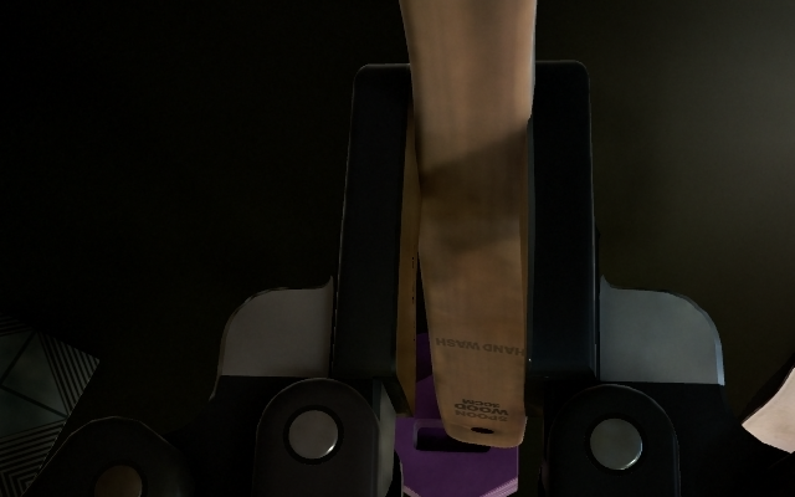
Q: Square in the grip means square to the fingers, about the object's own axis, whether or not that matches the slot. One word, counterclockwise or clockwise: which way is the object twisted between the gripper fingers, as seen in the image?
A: clockwise
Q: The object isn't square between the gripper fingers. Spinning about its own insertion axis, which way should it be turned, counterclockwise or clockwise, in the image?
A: counterclockwise
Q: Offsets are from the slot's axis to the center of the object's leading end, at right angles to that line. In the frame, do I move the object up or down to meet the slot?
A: up
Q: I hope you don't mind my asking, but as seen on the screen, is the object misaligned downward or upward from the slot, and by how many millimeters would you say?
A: Downward, 2 mm
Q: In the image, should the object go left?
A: Yes
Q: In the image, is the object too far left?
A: No
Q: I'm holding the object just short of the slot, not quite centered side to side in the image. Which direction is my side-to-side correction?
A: Leftward.
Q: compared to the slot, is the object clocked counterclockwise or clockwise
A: clockwise
